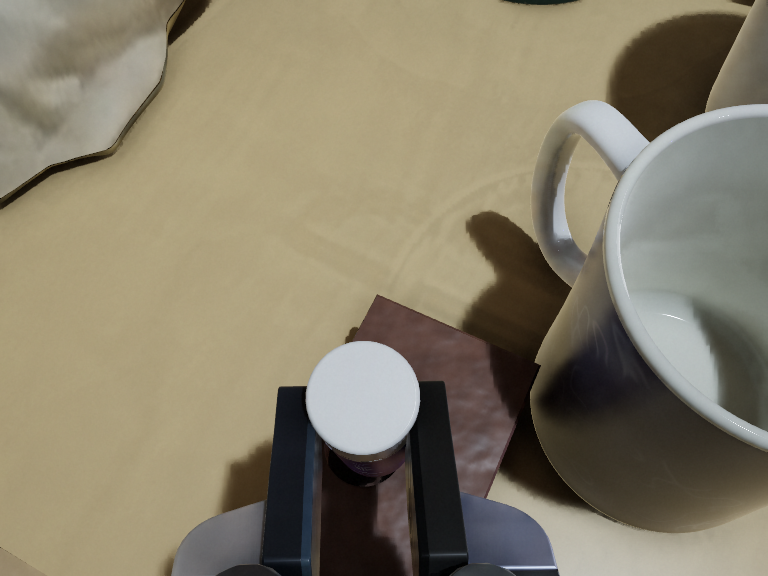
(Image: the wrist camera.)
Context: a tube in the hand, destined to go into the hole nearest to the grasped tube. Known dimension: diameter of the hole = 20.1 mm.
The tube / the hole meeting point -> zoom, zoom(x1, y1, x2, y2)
zoom(260, 250, 550, 540)
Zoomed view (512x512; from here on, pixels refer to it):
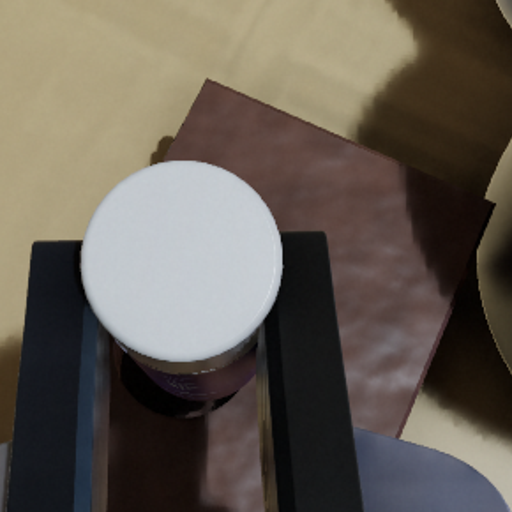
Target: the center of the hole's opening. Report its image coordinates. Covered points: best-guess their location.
(183,346)
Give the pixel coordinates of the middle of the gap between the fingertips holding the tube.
(184,308)
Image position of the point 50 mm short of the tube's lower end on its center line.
(188,283)
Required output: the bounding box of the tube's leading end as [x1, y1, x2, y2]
[134, 264, 269, 401]
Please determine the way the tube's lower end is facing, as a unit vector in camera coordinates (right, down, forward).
[0.02, 0.29, 0.96]
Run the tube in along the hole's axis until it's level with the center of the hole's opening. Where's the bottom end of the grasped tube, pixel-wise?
(202,341)
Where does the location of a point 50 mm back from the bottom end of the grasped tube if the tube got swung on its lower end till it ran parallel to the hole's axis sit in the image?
(197,209)
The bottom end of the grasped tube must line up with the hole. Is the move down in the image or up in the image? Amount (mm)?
Down, 0.8 mm
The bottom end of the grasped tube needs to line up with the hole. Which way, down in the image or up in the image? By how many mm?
Down, 0.8 mm
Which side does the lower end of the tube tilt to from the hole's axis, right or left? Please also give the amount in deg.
Right, 1°
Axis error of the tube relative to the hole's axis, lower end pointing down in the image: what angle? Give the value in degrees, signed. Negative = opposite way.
-9
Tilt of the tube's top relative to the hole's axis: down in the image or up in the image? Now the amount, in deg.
Down, 9°
